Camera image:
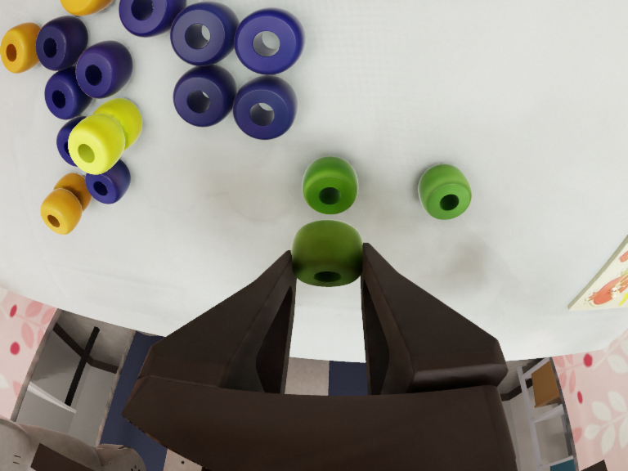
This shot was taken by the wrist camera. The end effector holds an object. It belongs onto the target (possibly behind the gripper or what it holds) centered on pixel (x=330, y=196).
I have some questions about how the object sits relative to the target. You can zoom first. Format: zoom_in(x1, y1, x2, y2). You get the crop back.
zoom_in(230, 120, 450, 340)
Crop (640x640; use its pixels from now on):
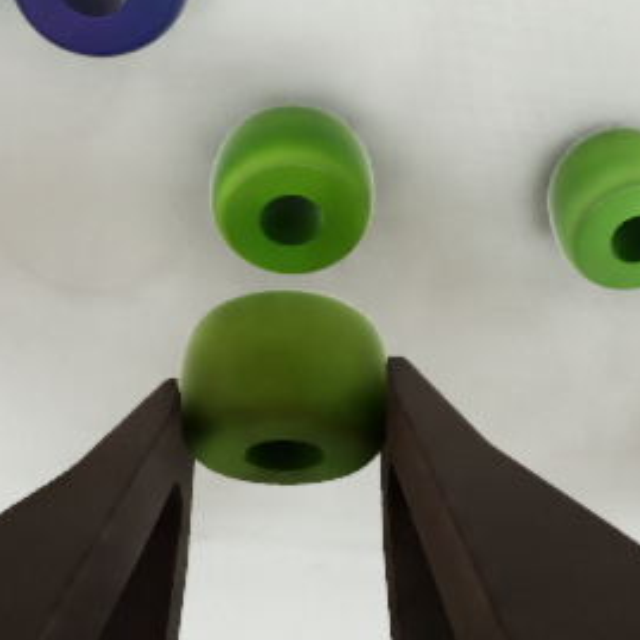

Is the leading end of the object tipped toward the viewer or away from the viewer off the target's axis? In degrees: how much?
17° toward

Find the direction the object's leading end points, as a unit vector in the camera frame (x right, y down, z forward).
[0.03, -0.88, 0.48]

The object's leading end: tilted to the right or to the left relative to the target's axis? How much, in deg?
1° left

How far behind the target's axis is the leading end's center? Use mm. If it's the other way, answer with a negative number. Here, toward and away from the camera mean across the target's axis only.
-4

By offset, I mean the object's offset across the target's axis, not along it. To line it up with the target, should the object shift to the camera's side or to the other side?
the other side

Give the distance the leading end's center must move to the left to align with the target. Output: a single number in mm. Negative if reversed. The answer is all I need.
-1

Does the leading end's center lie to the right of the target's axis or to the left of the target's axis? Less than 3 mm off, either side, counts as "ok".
ok

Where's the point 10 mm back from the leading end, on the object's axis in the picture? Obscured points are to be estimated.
(284, 397)

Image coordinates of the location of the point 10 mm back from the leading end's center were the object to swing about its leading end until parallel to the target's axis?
(283, 384)

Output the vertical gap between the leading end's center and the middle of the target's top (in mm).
31

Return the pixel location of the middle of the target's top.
(291, 221)

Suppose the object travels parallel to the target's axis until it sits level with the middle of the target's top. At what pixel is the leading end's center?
(289, 200)

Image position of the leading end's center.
(285, 331)
